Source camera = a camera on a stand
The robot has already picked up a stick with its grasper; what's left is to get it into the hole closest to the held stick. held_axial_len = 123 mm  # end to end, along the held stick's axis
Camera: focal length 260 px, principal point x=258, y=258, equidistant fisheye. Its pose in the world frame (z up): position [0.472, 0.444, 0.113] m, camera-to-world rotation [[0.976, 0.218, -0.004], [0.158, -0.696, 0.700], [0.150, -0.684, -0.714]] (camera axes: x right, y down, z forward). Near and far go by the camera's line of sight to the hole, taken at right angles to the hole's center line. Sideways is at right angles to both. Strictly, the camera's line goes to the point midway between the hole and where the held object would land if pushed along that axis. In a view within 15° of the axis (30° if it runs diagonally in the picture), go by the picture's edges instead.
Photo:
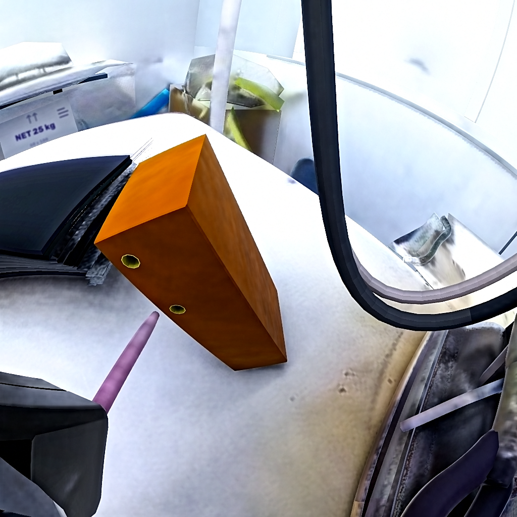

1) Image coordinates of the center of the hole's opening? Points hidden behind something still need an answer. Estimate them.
x=177, y=309

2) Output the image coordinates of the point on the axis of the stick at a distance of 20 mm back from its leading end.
x=131, y=353

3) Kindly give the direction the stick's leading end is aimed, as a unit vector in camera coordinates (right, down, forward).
[0.00, -0.33, 0.94]

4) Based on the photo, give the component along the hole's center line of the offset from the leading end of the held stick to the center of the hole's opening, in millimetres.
3.6

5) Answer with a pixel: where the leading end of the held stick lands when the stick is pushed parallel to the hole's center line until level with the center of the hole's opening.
x=157, y=305

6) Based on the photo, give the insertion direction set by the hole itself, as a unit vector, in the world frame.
[-0.24, 0.97, 0.00]

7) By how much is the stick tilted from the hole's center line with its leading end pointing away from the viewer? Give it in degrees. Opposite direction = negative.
25

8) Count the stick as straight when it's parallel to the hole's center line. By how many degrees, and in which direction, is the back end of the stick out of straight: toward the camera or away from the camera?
25°, toward the camera

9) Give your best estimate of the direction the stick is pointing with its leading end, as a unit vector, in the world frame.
[-0.07, 0.89, -0.44]

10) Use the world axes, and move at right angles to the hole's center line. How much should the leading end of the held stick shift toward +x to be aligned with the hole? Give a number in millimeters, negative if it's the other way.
6.5

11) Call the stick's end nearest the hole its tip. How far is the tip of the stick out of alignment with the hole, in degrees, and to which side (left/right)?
13 degrees, right

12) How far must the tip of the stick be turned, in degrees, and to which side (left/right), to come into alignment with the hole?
13 degrees, left

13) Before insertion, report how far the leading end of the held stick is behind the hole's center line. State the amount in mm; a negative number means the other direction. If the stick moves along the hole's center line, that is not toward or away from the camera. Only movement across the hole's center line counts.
-0.5
